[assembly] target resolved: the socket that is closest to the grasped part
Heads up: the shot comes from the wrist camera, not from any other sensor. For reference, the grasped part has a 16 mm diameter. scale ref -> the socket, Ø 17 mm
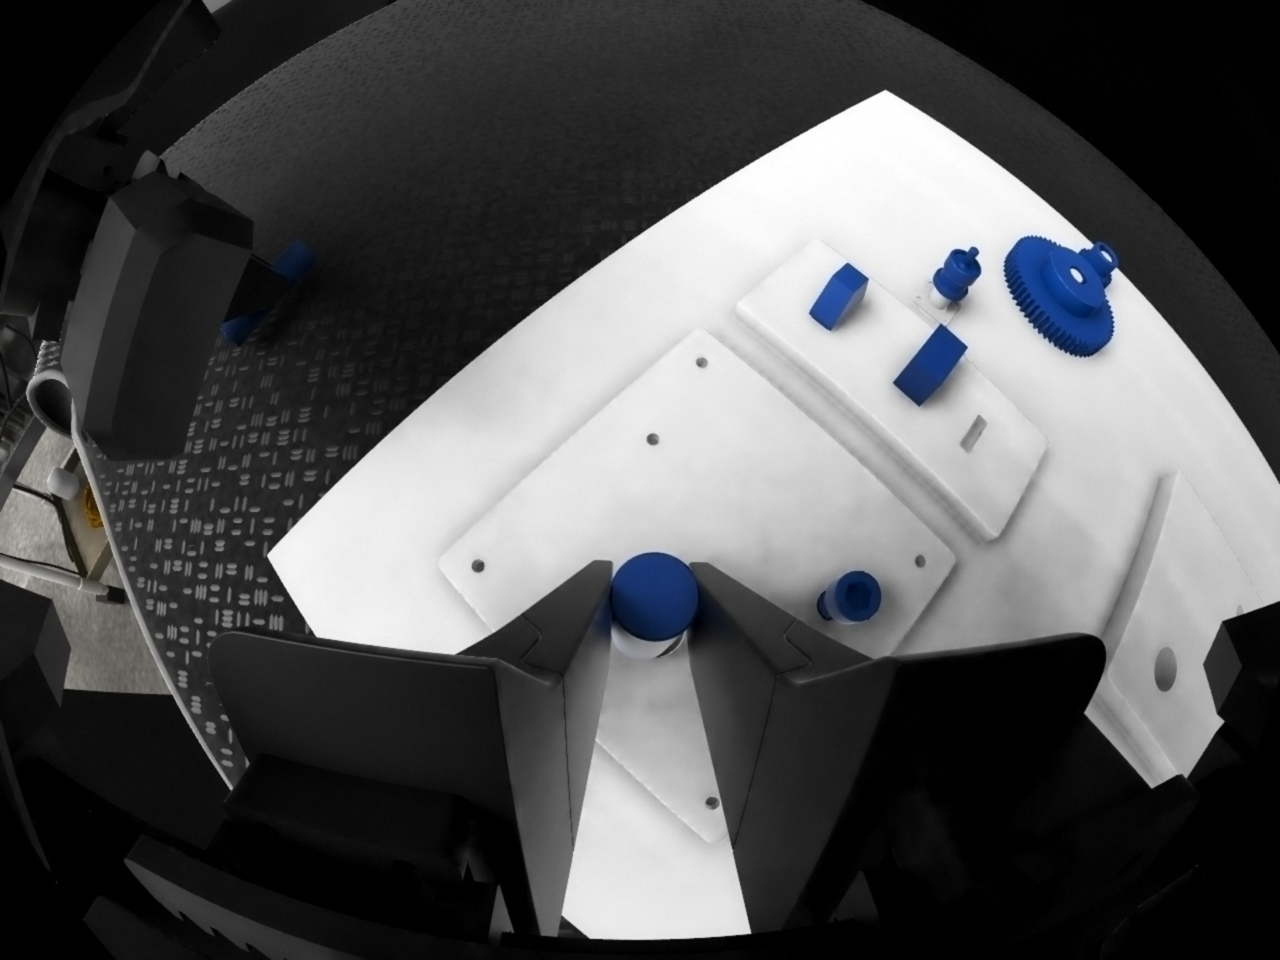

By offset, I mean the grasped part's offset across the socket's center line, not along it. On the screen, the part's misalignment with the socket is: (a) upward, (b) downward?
(b) downward

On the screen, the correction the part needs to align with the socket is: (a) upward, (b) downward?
(a) upward

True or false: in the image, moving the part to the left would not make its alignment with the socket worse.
False

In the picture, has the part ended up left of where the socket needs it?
Yes

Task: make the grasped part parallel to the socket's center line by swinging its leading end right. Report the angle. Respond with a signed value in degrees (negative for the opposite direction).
+2.4

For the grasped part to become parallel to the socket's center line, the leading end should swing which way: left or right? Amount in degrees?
2.4° right
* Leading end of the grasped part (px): [641, 630]
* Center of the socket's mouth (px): [654, 625]
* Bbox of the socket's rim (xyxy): [621, 593, 686, 657]
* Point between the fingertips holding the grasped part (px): [643, 585]
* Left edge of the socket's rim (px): [621, 625]
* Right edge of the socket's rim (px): [687, 624]
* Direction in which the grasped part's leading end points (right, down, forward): [-0.04, 0.39, 0.92]

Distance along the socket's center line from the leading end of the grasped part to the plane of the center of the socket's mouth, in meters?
Unclear from nearly end-on: about 0.0000 to 0.0130 m. A look from the side would settle it.
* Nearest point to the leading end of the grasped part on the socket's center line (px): [654, 624]
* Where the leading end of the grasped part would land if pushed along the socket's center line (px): [641, 630]
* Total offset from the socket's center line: 0.0036 m
